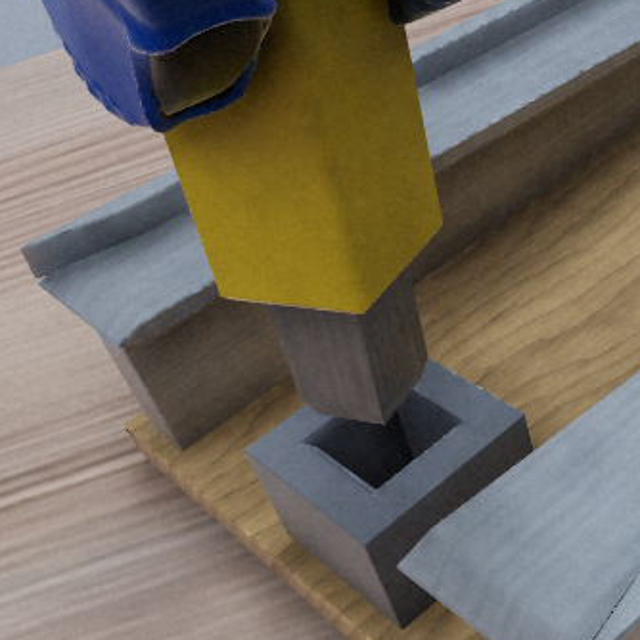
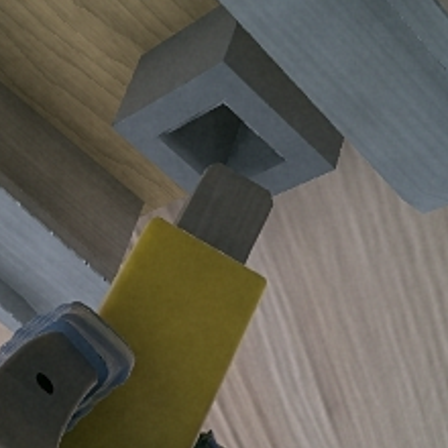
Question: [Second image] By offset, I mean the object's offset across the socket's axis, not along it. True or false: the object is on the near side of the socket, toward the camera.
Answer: True
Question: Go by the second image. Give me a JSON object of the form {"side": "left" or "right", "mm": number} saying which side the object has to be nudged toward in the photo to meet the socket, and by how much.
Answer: {"side": "left", "mm": 4.4}
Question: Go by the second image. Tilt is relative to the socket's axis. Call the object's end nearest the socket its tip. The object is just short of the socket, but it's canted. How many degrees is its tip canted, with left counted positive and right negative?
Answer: -7°
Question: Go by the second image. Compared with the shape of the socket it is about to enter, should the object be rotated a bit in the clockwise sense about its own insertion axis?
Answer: Yes
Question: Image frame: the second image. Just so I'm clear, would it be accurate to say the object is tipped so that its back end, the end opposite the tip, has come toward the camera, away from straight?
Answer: Yes
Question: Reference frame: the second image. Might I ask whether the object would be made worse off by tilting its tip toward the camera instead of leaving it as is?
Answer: No
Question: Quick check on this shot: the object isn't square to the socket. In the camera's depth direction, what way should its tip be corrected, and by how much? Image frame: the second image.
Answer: Toward the camera, 2°
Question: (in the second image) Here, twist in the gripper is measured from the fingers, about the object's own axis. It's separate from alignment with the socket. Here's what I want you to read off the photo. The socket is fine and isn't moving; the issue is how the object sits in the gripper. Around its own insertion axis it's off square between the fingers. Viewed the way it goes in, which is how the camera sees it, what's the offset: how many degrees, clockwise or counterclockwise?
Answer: 22 degrees counterclockwise
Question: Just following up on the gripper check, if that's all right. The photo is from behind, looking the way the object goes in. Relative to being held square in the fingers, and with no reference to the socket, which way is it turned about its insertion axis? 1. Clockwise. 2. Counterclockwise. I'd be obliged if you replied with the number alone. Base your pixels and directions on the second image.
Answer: 2
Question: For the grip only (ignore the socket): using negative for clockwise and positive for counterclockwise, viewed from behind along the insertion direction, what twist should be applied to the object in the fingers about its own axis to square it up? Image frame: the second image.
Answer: -22°
